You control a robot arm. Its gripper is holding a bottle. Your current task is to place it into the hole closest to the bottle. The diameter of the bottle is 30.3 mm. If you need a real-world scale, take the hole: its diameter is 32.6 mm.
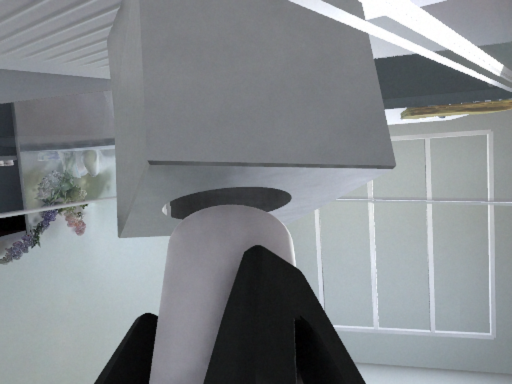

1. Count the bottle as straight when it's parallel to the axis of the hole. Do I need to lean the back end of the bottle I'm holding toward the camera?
No.

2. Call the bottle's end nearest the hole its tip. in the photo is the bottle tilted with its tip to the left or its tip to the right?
right

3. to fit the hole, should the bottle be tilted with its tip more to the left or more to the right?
left
